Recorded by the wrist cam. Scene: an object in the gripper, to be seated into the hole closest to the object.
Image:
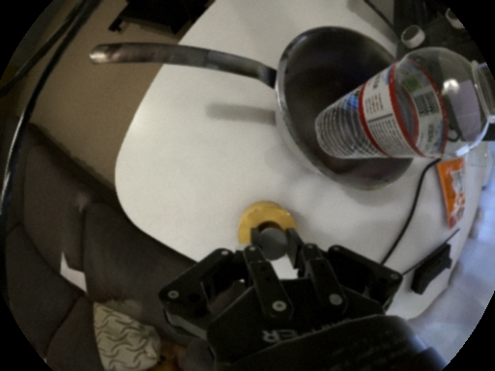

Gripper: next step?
Tilt the object's back end 6.9 degrees to the left and 19.3 degrees away from the viewer, pivoting on its leading end. Shift the object 1.0 mm toward the viewer. Then push it straight in.

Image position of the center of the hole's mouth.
[268, 235]

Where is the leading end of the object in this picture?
[270, 243]

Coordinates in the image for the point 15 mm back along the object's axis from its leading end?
[273, 244]

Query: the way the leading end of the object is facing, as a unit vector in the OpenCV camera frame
[-0.03, 0.24, 0.97]

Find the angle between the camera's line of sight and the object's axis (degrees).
9.5 degrees

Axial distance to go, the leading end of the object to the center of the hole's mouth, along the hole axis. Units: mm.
Can't tell exactly from this far: probably 7 to 27 mm. A closer look would help.

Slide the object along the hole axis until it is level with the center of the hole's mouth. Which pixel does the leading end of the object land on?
[268, 236]
